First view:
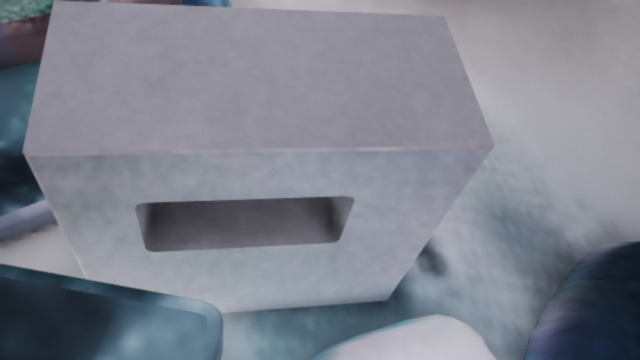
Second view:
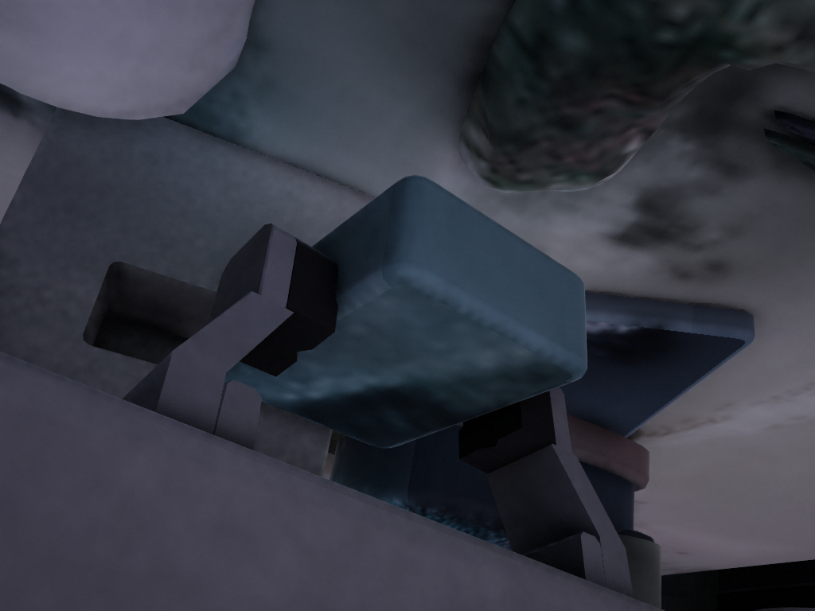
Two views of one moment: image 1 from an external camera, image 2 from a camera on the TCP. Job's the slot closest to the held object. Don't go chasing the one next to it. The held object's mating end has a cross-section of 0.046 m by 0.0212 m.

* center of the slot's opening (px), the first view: [247, 225]
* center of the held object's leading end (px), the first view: [106, 295]
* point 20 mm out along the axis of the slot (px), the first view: [253, 307]
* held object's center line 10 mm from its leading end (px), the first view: [86, 350]
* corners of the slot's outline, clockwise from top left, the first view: [133, 203], [357, 195], [338, 242], [145, 252]
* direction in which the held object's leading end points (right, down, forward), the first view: [0.14, -0.86, 0.49]
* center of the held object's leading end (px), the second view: [312, 380]
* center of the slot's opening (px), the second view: [194, 328]
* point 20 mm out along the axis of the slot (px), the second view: [207, 298]
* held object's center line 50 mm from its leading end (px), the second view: [458, 299]
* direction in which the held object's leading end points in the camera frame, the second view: [-0.63, 0.36, 0.69]
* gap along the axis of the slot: 19.8 mm
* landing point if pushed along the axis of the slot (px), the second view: [290, 402]
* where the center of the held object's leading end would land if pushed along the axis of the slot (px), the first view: [113, 203]
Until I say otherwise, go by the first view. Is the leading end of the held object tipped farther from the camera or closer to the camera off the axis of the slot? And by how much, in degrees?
closer, 7°
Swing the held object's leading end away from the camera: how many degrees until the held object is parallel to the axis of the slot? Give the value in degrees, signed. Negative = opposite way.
7
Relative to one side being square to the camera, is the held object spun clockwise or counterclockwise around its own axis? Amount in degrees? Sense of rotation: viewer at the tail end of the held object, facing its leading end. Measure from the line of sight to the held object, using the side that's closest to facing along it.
counterclockwise, 15°
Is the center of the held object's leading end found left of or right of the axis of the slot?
left
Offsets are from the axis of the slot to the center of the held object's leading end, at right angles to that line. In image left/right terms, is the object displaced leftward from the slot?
Yes
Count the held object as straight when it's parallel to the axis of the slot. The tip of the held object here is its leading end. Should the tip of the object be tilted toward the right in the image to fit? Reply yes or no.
no
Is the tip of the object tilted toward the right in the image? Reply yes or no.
yes
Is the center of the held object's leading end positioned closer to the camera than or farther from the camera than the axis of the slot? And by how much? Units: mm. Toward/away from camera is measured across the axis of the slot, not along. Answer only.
closer, 10.2 mm
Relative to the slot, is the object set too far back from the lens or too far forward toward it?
Too far forward toward the lens, 10.2 mm.
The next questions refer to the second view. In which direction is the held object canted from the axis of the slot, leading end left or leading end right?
left
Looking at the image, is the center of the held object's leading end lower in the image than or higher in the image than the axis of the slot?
lower
